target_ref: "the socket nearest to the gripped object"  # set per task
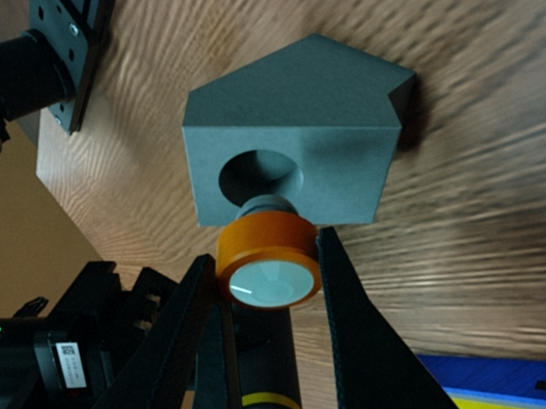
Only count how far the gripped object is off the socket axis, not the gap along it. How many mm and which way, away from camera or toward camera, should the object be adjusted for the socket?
10.3 mm away from the camera.

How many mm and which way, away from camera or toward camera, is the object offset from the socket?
10.3 mm toward the camera.

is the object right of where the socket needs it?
yes

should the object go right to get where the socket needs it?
no

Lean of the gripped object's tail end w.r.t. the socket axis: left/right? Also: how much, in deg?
Right, 1°

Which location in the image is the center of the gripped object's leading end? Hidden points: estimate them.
(267, 213)

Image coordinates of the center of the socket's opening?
(261, 182)

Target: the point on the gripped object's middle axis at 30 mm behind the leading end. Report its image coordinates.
(272, 292)

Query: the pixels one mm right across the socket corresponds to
2.5

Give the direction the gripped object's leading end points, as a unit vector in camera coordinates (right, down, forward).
[-0.09, -0.72, 0.69]

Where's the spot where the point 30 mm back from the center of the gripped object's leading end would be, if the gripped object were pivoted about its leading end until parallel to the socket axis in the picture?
(271, 291)

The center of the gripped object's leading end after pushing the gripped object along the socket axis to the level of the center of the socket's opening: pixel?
(265, 162)
